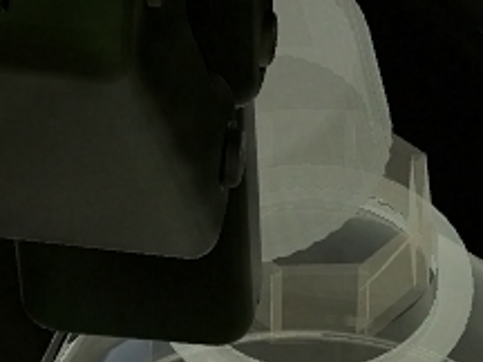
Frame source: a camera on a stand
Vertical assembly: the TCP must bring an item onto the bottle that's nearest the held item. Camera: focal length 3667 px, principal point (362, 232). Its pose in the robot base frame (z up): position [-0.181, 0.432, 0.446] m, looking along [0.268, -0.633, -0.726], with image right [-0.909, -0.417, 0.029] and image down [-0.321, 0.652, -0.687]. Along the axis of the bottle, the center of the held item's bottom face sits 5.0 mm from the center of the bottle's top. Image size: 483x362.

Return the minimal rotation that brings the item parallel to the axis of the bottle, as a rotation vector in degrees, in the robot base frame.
[7, -8, 0]

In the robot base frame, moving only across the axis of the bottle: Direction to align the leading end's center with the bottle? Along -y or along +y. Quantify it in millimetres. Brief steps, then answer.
Move right ≈ 7.1 mm, along [-0.91, -0.42, 0.00]
Move to the far side ≈ -0.1 mm, along [0.42, -0.91, 0.00]
y: 7.1 × -0.42 + -0.1 × -0.91 = -2.9 mm
Answer: -y, 2.9 mm

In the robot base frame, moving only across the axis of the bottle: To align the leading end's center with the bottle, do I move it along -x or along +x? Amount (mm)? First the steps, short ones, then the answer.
Move right ≈ 7.1 mm, along [-0.91, -0.42, 0.00]
Move to the far side ≈ -0.1 mm, along [0.42, -0.91, 0.00]
x: 7.1 × -0.91 + -0.1 × 0.42 = -6.5 mm
Answer: -x, 6.5 mm

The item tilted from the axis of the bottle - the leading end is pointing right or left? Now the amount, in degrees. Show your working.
Leading end at (242, 151)
10 mm back along its center line: (223, 81)
If it were straight, that would be at (242, 76)
The difference has a component of 19.0 px left
At about 10.68 px/mm, that's 19.0 / 10.68 = 1.8 mm
Its top leans asin(1.8 / 10) = 10° that way, so its leading end points right
Answer: Right, 10 degrees

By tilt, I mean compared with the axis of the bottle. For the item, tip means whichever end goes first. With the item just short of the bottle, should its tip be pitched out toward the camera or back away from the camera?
Out toward the camera

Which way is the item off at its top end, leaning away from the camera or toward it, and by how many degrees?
Toward the camera, 3°

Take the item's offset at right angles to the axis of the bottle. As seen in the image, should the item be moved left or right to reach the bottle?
Right

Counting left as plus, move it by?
-7.1 mm
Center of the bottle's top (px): (315, 189)
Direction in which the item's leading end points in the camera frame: [0.15, 0.64, 0.75]
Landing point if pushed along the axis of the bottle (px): (242, 188)
